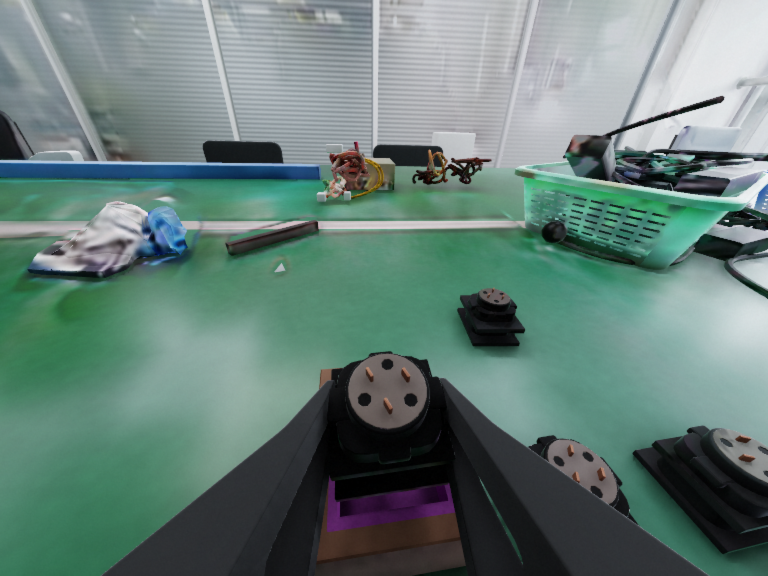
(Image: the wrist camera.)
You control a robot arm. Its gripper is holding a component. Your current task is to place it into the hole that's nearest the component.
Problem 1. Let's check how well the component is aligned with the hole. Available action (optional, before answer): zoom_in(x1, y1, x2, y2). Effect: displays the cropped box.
zoom_in(270, 290, 530, 550)
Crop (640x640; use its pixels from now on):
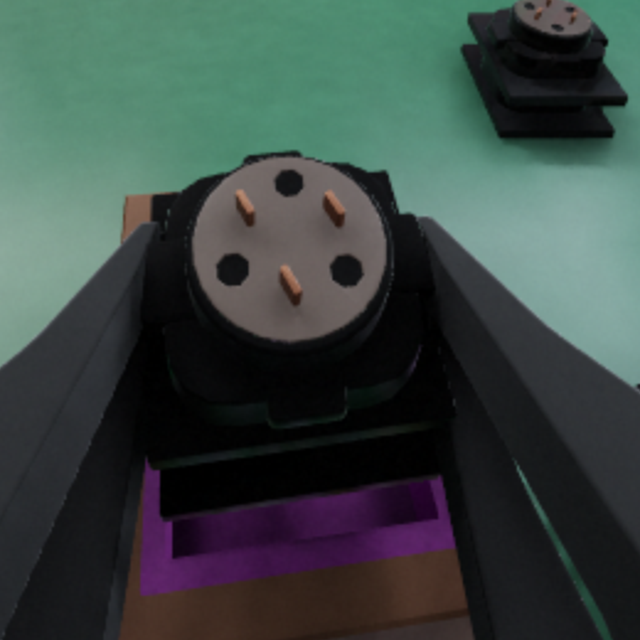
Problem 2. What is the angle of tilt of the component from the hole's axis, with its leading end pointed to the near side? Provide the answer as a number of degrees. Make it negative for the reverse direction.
-10
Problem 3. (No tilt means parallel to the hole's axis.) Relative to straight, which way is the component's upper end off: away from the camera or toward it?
Its upper end is off toward the camera.
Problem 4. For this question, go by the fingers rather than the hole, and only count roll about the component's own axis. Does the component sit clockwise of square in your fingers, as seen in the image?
No
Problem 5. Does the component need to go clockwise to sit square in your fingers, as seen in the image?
Yes
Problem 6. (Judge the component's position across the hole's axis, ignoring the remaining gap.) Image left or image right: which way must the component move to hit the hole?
Image right
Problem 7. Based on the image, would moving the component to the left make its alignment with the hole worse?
Yes
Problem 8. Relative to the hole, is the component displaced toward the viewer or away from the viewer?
Toward the viewer
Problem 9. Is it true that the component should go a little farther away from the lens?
Yes
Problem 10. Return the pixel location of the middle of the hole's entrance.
(286, 385)
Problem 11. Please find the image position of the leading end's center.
(283, 341)
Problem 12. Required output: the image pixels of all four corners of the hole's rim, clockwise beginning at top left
(169, 285), (369, 265), (439, 518), (165, 559)
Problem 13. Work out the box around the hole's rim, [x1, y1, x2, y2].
[165, 265, 439, 559]
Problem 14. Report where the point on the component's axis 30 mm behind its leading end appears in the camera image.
(288, 259)
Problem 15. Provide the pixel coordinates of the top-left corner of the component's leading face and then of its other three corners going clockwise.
(162, 234), (371, 211), (439, 479), (162, 523)
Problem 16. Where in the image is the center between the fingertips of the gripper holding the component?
(286, 248)
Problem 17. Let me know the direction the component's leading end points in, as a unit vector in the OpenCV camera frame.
[-0.02, 0.74, 0.67]
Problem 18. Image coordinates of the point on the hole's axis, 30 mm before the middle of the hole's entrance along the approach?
(291, 287)
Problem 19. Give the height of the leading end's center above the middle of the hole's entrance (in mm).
17.4 mm
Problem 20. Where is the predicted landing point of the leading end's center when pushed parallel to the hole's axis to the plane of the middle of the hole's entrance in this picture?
(281, 395)
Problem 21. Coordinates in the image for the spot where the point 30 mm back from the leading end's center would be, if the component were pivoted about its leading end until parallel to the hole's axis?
(289, 224)
